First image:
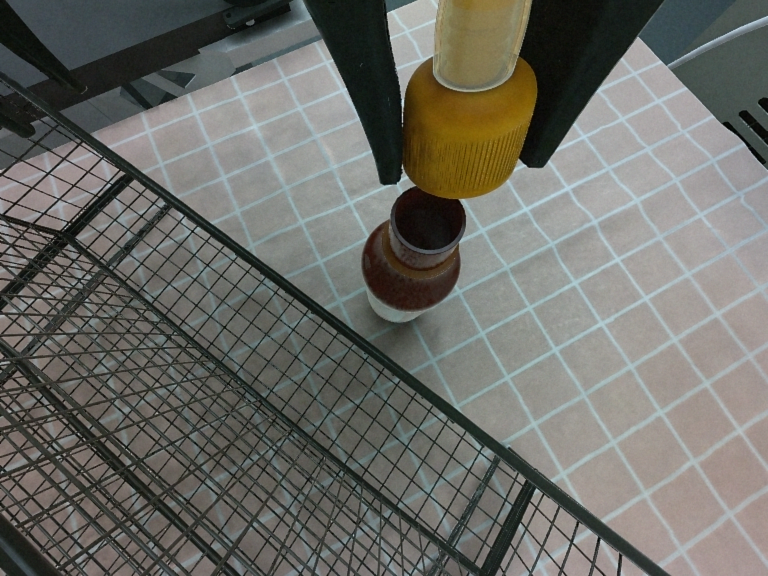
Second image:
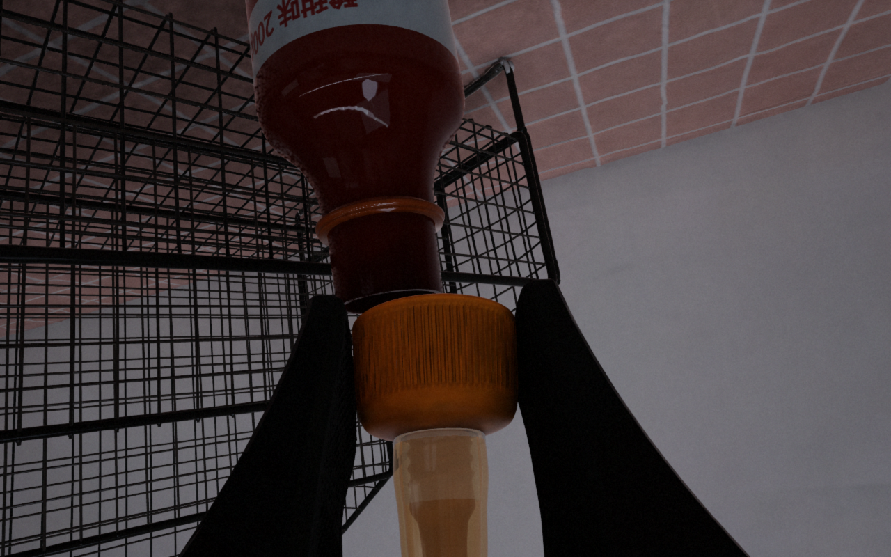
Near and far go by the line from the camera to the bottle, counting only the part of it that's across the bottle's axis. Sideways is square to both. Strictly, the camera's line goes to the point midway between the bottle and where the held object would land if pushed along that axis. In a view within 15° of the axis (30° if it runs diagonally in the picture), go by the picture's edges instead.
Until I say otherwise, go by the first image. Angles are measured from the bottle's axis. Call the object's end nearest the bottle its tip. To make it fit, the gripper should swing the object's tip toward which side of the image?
Left
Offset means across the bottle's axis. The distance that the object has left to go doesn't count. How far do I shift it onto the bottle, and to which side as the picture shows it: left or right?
1.1 mm to the left
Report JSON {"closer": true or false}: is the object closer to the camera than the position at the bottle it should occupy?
{"closer": false}
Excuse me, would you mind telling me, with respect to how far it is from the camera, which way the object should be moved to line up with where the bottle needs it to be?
Nearer the camera
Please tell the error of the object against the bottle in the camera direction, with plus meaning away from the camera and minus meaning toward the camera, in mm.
+16.5 mm
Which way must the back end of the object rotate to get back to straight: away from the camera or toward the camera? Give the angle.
Toward the camera, 9°
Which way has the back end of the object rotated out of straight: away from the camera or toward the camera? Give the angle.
Away from the camera, 9°
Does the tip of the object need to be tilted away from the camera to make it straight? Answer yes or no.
yes
